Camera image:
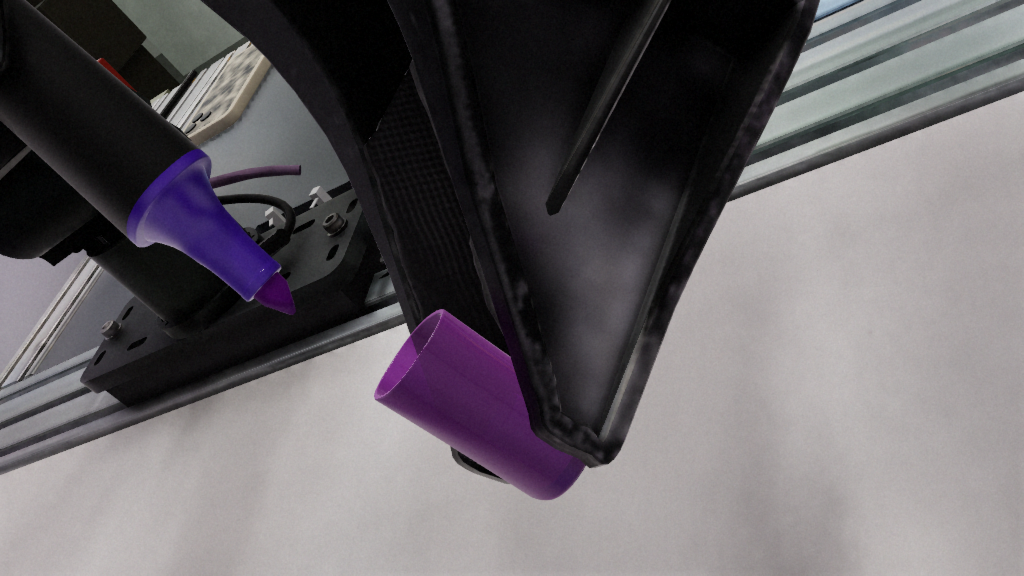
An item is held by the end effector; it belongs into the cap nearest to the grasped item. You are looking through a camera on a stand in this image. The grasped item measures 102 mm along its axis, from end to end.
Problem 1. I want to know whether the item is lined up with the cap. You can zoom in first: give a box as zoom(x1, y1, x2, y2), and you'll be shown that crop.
zoom(160, 80, 530, 450)
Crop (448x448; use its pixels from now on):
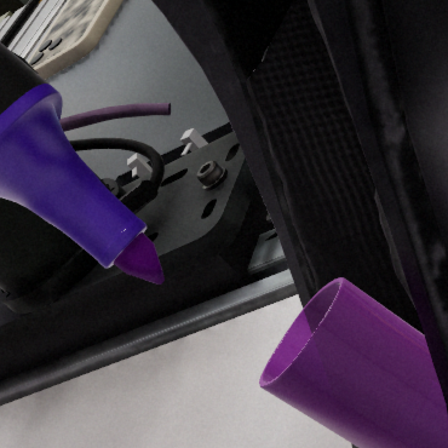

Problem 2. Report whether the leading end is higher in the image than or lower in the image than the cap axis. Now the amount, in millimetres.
lower, 4.0 mm

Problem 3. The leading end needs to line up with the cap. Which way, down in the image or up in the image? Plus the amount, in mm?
up, 4.0 mm

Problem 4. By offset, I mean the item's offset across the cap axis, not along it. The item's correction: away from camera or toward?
Toward the camera.

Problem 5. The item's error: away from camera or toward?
Away from the camera.
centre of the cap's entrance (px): [299, 332]
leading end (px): [164, 280]
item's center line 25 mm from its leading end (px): [22, 155]
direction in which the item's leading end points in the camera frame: [0.73, 0.67, 0.13]
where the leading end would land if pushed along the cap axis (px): [273, 351]
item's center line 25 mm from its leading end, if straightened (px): [4, 176]
